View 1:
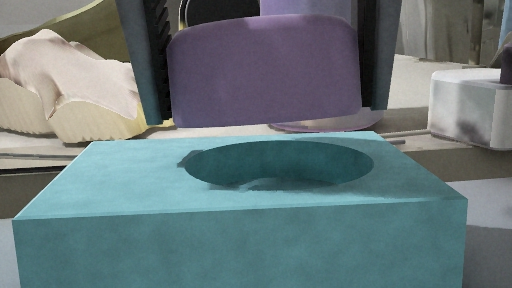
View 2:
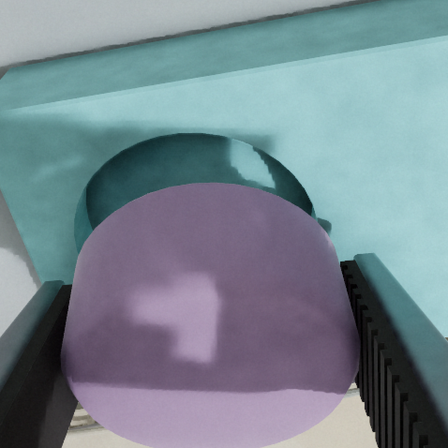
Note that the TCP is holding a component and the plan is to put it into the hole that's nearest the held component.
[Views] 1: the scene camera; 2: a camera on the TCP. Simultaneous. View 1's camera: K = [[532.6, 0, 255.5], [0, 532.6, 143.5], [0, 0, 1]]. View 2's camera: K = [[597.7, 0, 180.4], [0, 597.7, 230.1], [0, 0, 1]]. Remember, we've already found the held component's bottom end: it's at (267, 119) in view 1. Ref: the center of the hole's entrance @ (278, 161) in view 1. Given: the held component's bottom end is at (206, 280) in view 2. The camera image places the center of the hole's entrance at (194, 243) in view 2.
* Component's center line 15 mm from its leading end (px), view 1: (263, 69)
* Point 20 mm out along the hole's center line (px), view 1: (277, 95)
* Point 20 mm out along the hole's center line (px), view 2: (189, 301)
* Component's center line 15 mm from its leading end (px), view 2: (208, 336)
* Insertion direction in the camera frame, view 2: [0.07, -0.58, 0.81]
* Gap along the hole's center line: 13 mm
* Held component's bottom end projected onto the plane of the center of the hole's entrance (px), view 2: (208, 244)
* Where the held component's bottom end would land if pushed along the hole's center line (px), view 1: (268, 160)

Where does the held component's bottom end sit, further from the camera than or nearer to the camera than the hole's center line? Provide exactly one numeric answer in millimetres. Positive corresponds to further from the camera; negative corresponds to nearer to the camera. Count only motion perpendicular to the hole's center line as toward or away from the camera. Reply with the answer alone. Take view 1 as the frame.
1

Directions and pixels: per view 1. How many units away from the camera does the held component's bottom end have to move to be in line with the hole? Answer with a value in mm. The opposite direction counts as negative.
-1

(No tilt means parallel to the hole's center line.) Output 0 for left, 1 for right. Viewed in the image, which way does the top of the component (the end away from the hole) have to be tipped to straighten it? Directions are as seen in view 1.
1

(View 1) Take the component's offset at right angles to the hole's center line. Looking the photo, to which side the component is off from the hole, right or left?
Left

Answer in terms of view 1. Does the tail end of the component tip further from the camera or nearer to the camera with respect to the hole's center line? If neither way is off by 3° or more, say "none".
Further

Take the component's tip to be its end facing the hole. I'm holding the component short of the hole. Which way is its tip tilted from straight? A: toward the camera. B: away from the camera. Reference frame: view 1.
A

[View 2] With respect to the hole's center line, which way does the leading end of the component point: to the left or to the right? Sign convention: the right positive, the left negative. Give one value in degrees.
-5

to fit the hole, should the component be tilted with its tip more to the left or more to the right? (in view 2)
right
